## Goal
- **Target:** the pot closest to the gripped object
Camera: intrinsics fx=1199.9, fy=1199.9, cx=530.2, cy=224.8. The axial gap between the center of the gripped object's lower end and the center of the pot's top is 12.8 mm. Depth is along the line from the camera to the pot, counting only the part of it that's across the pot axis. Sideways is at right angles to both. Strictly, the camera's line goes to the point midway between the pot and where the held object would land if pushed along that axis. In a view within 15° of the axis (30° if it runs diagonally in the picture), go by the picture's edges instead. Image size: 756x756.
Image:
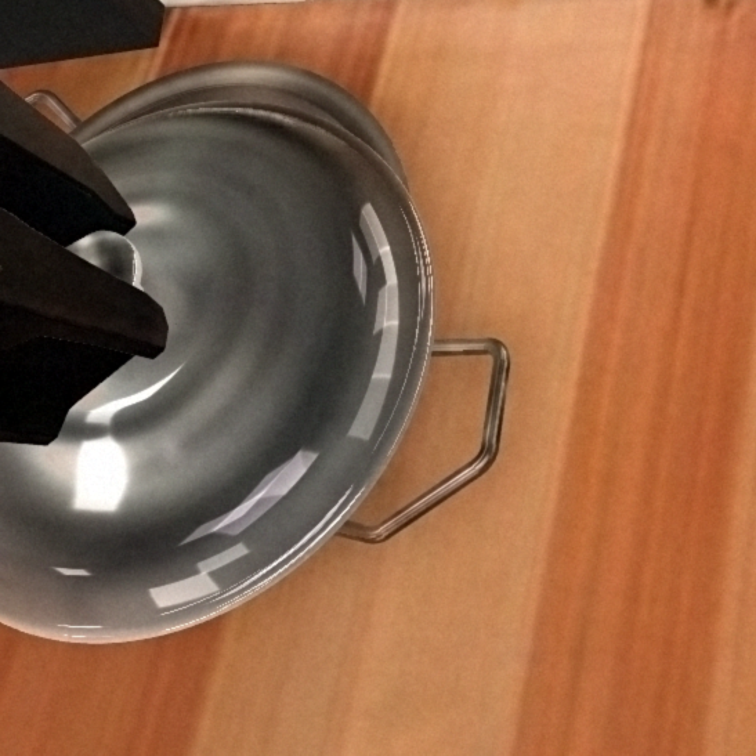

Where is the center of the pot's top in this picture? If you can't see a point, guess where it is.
(166, 287)
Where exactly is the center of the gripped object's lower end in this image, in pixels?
(160, 342)
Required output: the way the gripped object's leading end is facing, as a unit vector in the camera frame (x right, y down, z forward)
[0.23, 0.48, 0.84]
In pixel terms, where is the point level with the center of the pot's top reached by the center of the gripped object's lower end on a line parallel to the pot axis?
(205, 368)
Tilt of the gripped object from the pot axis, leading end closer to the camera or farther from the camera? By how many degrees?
3° farther
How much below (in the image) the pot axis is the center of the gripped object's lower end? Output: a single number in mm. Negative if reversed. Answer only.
8.2
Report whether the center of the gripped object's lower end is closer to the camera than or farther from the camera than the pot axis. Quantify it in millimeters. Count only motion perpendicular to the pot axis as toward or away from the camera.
17.5 mm closer
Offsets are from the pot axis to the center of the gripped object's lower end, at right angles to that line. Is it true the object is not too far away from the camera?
Yes
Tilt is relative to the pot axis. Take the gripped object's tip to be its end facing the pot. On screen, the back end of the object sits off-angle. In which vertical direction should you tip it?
Down
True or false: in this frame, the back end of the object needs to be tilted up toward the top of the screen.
False
